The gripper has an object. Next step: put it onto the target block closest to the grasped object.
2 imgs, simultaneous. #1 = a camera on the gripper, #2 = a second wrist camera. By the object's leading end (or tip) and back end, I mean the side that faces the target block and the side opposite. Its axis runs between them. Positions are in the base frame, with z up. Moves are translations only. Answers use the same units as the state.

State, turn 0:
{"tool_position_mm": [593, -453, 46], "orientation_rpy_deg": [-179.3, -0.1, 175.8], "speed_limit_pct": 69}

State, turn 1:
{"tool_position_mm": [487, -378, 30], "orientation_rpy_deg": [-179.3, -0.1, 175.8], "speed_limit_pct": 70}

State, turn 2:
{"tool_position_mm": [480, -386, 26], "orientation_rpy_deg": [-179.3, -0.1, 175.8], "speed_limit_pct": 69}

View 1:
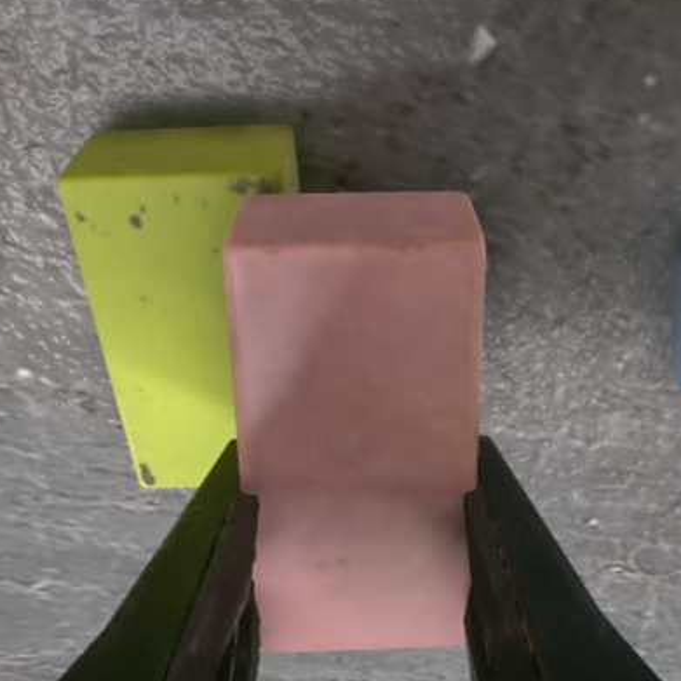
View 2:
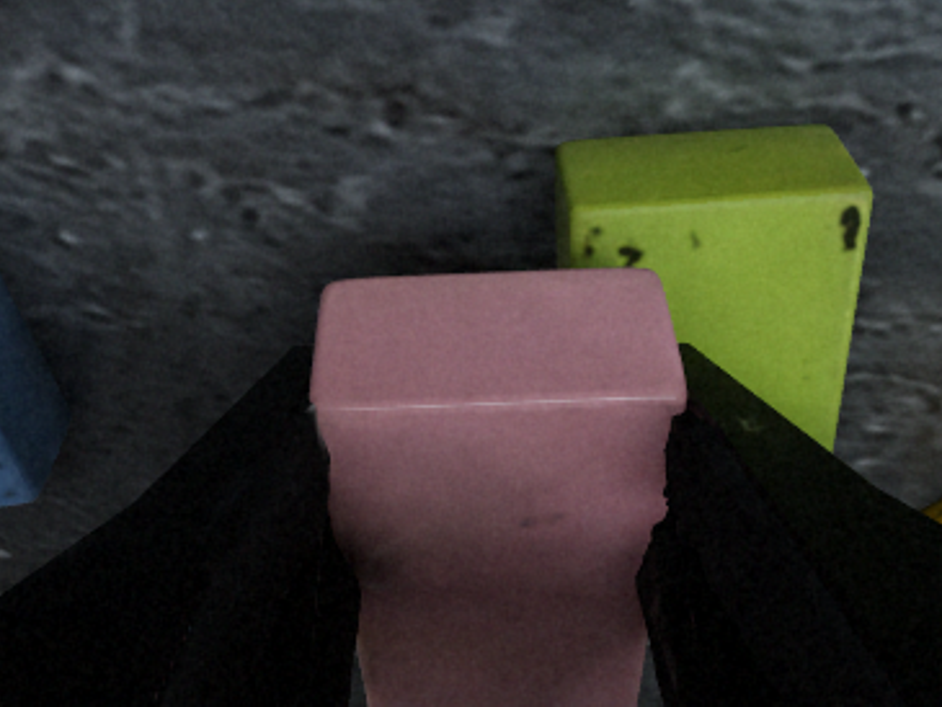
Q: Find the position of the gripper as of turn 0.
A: [593, -453, 46]
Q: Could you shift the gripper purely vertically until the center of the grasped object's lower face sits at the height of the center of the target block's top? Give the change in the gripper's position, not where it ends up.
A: [0, 0, -6]
